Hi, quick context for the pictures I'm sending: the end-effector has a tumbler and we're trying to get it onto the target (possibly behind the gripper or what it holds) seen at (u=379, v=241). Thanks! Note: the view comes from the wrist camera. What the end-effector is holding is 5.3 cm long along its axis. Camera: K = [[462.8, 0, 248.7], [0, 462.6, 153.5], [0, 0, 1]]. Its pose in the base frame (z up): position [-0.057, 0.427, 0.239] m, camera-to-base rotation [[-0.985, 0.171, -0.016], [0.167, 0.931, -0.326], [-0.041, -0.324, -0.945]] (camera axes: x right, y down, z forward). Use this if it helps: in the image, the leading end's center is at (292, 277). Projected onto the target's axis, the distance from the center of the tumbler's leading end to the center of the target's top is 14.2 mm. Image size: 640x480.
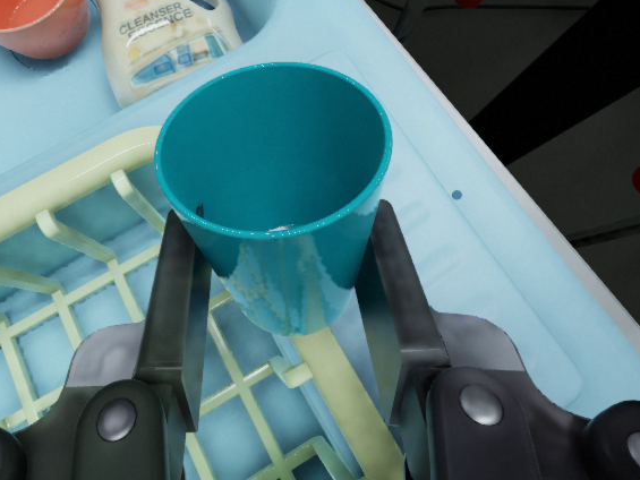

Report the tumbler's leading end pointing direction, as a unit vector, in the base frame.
[-0.04, 0.40, -0.92]

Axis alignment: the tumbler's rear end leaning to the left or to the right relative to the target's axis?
left

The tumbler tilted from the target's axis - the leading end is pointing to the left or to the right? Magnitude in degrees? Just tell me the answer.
6° right

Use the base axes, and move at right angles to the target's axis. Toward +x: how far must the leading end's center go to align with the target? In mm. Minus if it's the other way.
-27.7

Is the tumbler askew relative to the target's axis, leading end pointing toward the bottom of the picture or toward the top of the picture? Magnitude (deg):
23° down

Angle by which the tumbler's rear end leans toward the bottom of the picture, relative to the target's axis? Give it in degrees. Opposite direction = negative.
-23

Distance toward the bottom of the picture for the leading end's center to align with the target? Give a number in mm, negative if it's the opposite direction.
-11.0

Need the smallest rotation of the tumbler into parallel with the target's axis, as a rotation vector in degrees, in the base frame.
[-23, -2, 0]

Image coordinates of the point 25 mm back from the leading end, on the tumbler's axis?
(283, 224)

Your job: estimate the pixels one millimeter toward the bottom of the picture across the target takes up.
3.5

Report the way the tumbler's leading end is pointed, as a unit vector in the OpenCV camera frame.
[0.15, 0.66, 0.74]

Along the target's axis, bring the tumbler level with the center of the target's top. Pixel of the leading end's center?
(290, 280)
